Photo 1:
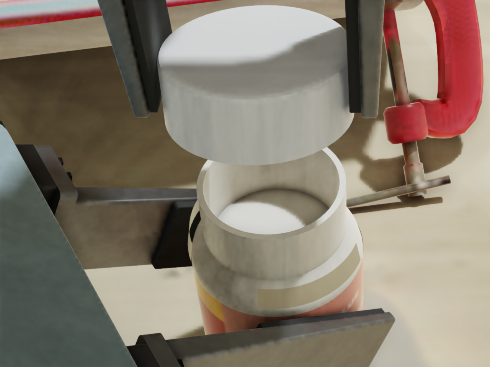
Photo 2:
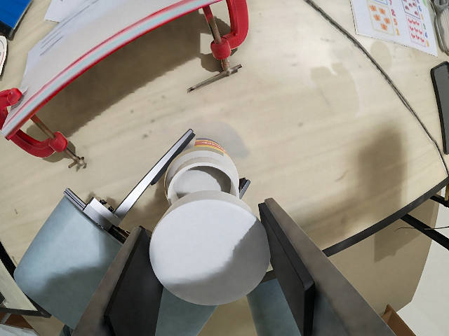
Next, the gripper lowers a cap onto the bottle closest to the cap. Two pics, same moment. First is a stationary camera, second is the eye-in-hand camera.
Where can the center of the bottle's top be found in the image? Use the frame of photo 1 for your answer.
(270, 182)

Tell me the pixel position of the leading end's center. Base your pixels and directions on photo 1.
(259, 110)

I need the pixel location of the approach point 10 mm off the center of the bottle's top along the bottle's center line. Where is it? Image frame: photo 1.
(268, 159)

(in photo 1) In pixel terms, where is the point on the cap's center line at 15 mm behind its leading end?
(256, 63)

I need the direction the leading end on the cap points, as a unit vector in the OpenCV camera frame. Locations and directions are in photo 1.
[0.07, 0.81, 0.59]

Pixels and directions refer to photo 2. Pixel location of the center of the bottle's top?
(203, 197)

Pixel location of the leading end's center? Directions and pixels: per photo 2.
(209, 241)

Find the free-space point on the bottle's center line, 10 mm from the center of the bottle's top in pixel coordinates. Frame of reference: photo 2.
(203, 204)

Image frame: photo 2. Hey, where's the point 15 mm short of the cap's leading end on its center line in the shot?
(210, 254)

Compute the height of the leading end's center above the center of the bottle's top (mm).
38.0 mm

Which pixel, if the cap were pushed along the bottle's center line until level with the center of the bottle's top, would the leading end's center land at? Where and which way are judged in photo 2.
(207, 209)

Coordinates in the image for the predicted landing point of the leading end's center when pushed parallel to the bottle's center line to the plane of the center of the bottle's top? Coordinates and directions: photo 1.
(269, 203)

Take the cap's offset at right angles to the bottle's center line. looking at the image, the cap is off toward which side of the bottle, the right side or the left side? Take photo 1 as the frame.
the left side

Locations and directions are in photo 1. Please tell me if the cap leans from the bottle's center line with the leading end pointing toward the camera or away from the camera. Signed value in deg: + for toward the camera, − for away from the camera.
10

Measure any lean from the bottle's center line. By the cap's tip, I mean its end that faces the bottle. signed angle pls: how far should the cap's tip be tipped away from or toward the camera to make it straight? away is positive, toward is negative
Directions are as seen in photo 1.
+10°

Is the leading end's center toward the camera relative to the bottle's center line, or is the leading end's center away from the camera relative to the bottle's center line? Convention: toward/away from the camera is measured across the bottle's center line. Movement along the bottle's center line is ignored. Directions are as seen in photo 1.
Toward

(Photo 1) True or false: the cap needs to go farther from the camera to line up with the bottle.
True

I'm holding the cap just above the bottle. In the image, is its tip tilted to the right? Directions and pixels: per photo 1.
No

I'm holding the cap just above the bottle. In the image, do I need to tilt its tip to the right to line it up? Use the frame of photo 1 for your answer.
Yes

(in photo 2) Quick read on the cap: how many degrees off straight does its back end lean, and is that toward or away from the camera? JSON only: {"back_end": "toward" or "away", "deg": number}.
{"back_end": "toward", "deg": 10}
